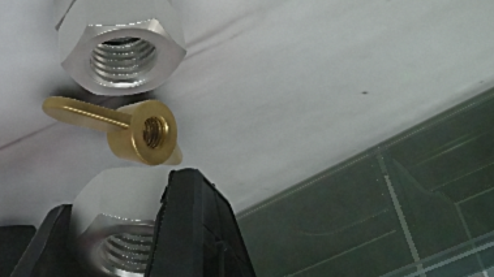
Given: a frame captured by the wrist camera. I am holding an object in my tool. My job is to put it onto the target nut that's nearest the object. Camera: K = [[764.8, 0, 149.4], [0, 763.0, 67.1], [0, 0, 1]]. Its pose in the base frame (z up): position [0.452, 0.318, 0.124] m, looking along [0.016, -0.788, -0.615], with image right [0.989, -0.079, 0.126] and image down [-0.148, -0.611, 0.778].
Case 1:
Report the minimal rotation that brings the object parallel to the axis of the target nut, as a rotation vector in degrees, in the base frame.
[7, 10, 0]
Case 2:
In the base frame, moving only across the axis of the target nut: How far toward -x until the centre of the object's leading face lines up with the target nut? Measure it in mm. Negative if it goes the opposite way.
-0.6
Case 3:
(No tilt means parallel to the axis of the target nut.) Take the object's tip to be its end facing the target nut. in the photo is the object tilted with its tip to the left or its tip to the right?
right
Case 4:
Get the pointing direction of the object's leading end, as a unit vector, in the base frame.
[0.18, -0.13, -0.98]
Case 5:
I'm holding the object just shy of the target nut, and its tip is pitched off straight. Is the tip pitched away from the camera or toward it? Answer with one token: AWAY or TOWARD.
AWAY
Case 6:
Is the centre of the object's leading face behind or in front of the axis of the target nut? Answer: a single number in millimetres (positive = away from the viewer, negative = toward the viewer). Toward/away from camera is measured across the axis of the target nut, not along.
+6.3
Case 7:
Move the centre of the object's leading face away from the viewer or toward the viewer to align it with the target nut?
toward
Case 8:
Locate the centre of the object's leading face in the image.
(142, 202)
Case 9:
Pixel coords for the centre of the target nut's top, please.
(125, 63)
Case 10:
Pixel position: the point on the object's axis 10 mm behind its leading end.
(138, 248)
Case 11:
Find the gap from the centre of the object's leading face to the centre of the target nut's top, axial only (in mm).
29.3 mm
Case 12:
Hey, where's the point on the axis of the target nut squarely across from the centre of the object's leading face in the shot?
(142, 186)
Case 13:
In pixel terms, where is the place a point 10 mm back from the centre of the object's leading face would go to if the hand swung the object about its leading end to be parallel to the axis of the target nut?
(149, 251)
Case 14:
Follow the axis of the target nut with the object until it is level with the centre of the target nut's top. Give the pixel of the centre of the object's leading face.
(126, 82)
